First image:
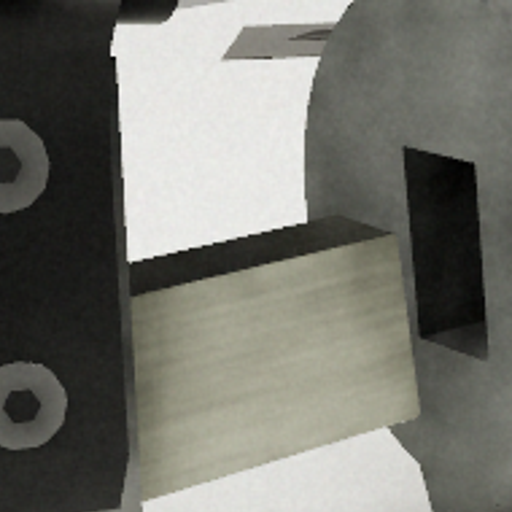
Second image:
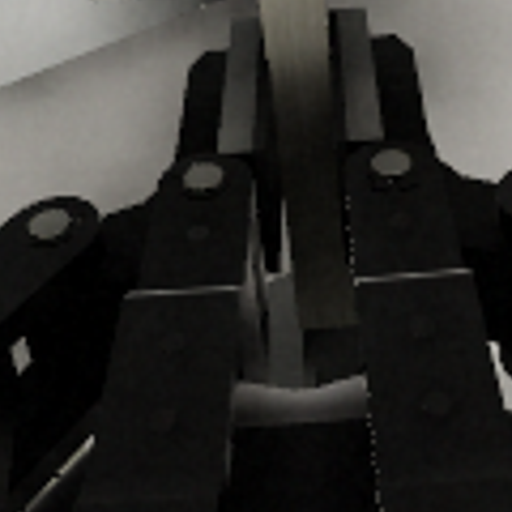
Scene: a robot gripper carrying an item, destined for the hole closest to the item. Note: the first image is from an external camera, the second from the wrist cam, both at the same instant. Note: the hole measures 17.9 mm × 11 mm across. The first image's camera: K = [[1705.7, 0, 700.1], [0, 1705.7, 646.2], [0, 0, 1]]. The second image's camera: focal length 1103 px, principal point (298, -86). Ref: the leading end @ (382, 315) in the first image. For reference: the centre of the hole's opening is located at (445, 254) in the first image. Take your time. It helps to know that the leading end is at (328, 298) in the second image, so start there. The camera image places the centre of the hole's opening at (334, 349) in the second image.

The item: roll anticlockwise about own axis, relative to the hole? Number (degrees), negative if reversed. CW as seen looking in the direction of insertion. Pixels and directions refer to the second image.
0

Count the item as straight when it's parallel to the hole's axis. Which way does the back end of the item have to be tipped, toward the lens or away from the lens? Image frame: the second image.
Toward the lens

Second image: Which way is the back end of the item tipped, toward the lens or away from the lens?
Away from the lens

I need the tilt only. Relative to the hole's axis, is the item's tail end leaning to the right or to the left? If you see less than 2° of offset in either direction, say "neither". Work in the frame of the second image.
Right

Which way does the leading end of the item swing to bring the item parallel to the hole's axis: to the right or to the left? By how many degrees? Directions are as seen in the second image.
4° right

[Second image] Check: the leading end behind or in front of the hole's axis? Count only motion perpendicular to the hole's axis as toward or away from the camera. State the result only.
Behind

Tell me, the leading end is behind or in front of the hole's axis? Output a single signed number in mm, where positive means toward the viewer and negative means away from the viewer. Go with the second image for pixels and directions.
-4

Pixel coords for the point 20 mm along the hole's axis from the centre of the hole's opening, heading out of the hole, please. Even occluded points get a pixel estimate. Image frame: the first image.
(250, 298)

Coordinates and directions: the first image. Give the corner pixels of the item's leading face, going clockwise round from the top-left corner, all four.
(341, 213), (398, 232), (422, 416), (368, 390)

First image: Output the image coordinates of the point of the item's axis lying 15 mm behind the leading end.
(228, 356)

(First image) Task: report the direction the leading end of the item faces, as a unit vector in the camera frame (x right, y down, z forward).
[0.77, -0.34, 0.54]

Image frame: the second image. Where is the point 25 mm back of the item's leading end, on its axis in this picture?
(313, 166)

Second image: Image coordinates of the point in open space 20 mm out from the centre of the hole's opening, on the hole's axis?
(315, 249)

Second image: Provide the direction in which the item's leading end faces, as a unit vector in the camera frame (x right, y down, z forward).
[0.10, 0.95, 0.28]

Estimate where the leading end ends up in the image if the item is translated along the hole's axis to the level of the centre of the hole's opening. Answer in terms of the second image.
(334, 333)

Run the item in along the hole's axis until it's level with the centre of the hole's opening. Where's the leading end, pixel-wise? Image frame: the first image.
(448, 298)
